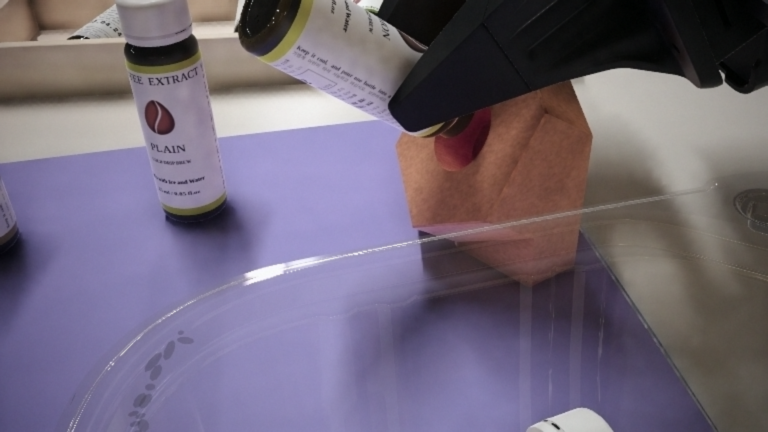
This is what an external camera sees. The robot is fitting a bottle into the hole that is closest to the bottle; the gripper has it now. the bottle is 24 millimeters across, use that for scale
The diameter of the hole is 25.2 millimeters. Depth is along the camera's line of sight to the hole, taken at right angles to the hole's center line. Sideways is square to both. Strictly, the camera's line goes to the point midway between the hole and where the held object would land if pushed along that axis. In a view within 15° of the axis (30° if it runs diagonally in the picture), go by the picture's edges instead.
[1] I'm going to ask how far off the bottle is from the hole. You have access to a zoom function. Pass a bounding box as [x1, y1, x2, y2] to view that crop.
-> [90, 0, 520, 430]
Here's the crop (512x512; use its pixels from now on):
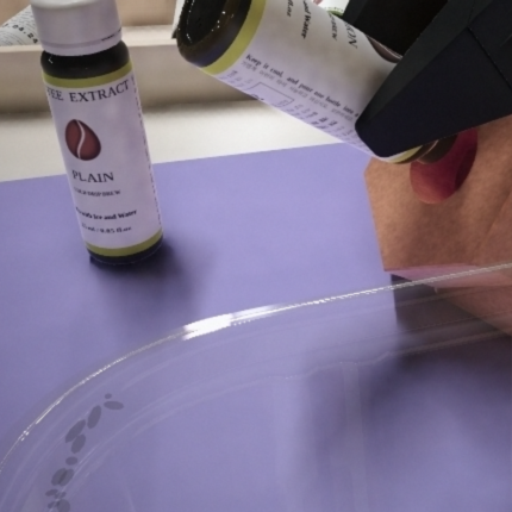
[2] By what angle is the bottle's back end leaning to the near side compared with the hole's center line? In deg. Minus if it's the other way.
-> 3
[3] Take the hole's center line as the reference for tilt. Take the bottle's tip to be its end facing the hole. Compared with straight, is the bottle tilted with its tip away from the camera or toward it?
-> It's tilted with its tip away from the camera.
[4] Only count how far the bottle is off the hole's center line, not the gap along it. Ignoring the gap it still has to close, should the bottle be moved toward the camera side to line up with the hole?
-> No
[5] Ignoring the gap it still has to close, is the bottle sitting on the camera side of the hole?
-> Yes
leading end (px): (435, 134)
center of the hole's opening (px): (442, 156)
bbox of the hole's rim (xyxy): [409, 109, 477, 203]
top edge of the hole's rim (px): (462, 110)
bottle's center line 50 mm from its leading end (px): (280, 48)
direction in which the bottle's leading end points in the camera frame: [0.73, 0.29, 0.62]
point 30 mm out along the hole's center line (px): (350, 117)
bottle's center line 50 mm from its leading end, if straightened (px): (268, 60)
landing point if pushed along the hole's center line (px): (452, 141)
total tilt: 5 degrees
